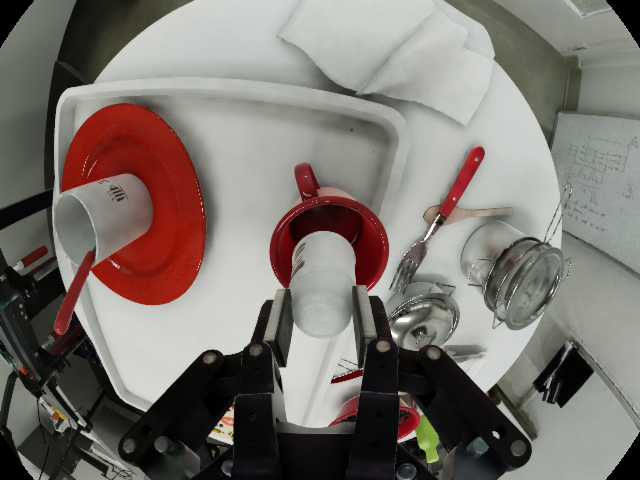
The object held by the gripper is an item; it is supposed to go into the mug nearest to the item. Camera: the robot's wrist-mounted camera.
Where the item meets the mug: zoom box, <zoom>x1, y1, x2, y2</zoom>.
<zoom>190, 180, 420, 410</zoom>
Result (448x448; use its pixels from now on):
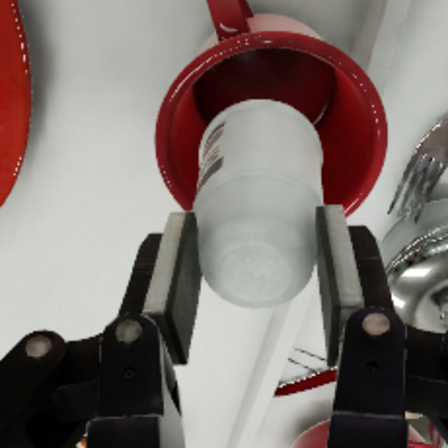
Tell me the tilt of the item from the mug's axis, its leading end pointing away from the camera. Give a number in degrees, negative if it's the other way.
1.8
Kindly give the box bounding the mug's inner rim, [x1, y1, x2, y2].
[169, 47, 377, 236]
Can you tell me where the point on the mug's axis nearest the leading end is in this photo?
(273, 158)
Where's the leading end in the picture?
(260, 157)
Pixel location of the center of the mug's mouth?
(273, 150)
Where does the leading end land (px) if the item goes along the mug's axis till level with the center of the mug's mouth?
(260, 149)
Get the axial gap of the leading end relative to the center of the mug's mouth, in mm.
6.6
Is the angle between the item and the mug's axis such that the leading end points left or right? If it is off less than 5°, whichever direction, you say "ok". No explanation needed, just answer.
ok
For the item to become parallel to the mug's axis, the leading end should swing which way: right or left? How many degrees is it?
1.0° left
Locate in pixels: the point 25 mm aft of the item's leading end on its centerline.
(259, 189)
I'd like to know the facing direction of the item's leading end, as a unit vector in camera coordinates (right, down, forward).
[0.03, -0.34, 0.94]
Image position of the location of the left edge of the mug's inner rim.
(168, 154)
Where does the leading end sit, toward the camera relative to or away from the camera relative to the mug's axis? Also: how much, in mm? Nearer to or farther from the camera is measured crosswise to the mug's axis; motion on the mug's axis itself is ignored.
0.6 mm toward
